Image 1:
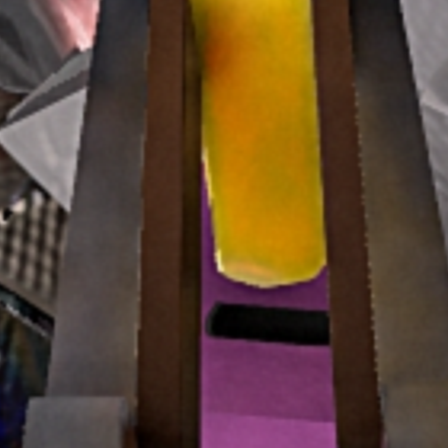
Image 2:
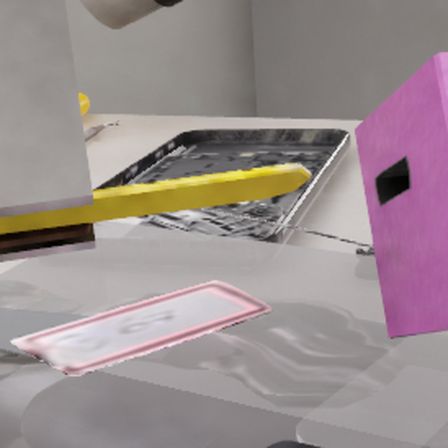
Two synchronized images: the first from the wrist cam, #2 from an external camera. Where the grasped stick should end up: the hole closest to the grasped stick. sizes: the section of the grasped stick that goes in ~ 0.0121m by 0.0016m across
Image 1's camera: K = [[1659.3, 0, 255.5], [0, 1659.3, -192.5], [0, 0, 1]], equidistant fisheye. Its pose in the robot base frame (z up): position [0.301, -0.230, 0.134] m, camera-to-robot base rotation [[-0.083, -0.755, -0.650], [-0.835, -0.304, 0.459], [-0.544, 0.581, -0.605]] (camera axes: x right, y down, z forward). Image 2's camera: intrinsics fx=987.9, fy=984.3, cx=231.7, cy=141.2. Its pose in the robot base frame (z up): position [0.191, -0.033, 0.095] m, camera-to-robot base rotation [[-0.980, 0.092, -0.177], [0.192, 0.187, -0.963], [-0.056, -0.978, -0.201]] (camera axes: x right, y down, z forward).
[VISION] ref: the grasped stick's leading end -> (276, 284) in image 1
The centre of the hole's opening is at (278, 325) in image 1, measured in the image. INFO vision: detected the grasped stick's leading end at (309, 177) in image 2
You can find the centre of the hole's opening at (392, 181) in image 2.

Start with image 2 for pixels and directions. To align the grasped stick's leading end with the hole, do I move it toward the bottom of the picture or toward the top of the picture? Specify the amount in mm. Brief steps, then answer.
Leading end at (309, 177), hole at (392, 181)
Gap along the axis ≈ 12.0 mm
Pushed straight in, it lands at (387, 169)
Its miss has a component of 13.2 px toward the top of the picture
Scale that way ≈ 6.73 px/mm
Offset = 13.2 / 6.73 = 2.0 mm
Answer: Down, 2.0 mm
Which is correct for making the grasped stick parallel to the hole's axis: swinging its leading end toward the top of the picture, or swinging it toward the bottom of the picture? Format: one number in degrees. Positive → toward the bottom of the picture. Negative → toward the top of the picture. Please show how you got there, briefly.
Leading end at (309, 177)
20 mm back along its center line: (174, 193)
If it were straight, that would be at (174, 190)
The difference has a component of 2.3 px toward the bottom of the picture
At about 6.97 px/mm, that's 2.3 / 6.97 = 0.3 mm
Its rear end leans asin(0.3 / 20) = 1° that way, so its leading end points toward the top of the picture
Answer: 1
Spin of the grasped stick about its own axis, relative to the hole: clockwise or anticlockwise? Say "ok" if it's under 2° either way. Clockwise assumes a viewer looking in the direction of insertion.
Anticlockwise
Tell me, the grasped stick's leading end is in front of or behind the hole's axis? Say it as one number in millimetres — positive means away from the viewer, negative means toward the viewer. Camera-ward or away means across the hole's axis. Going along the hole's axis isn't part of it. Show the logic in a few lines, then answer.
Image 2: leading end at (309, 177), hole at (392, 181)
Image 1: leading end at (276, 284), hole at (278, 325)
Let g be the gap along the axis, d the offset away from image 2's camera, and s the offset downward in image 2
s ≈ -2.0 mm
In image 2 it looks 11.8 mm out along the axis: 0.94 g + 0.33 d = 11.8
In image 1 it looks 0.4 mm across the axis (right is positive): 0.91 d + 0.42 s = 0.4
Solving: g = 12.1 mm, d = 1.4 mm
Answer: 1.4
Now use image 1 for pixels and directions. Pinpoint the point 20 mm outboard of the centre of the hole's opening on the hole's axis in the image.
(263, 223)
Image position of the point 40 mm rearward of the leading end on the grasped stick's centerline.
(246, 28)
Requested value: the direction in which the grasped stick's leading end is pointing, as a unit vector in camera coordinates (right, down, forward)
[0.07, 0.76, 0.64]
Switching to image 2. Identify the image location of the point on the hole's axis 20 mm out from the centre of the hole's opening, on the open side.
(260, 195)
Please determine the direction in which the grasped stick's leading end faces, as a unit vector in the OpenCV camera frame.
[0.98, -0.11, 0.17]
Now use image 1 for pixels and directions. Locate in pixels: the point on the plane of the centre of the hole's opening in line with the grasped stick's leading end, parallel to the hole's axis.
(284, 342)
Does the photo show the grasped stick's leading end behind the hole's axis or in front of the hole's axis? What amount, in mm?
In front, 2.3 mm
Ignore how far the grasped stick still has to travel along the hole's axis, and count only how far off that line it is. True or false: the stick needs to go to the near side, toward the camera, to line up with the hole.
False
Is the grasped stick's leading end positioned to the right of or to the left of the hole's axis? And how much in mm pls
Right, 0.4 mm
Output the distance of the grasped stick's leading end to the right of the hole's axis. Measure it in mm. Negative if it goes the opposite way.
0.4
